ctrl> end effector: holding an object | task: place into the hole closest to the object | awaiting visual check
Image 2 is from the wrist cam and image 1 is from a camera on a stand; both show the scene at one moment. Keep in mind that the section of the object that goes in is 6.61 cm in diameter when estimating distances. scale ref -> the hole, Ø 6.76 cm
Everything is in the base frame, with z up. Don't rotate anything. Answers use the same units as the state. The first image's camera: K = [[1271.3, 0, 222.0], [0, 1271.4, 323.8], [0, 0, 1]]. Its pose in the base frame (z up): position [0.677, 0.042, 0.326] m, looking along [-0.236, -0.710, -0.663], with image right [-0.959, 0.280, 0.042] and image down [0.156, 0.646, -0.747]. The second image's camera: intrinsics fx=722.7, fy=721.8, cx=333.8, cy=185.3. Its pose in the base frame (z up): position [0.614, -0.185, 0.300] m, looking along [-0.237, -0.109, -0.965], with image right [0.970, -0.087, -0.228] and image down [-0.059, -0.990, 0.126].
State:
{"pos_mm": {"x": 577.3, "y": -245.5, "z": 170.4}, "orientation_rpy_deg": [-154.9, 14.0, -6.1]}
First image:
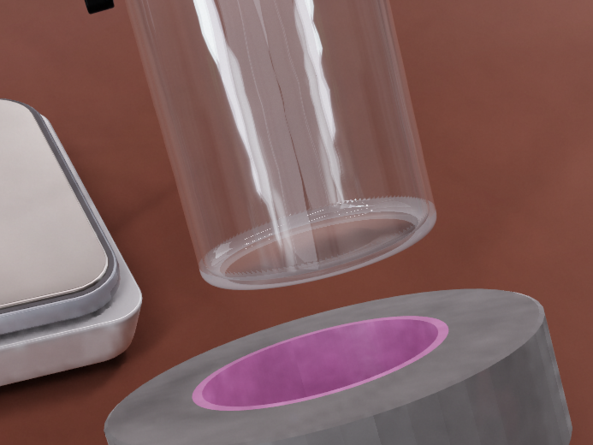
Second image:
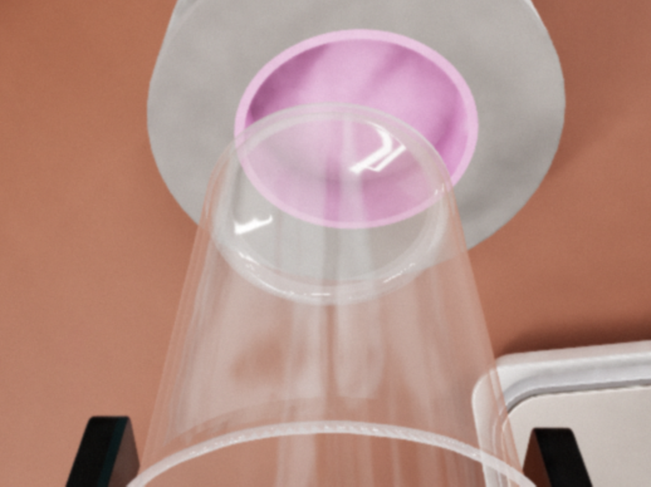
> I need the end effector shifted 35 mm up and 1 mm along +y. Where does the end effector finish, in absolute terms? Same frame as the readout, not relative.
{"x": 577.3, "y": -244.5, "z": 205.4}
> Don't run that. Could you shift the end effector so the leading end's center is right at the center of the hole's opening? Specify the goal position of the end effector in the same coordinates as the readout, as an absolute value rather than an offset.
{"x": 580.6, "y": -229.5, "z": 144.4}
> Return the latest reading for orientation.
[-154.9, 14.0, -6.1]
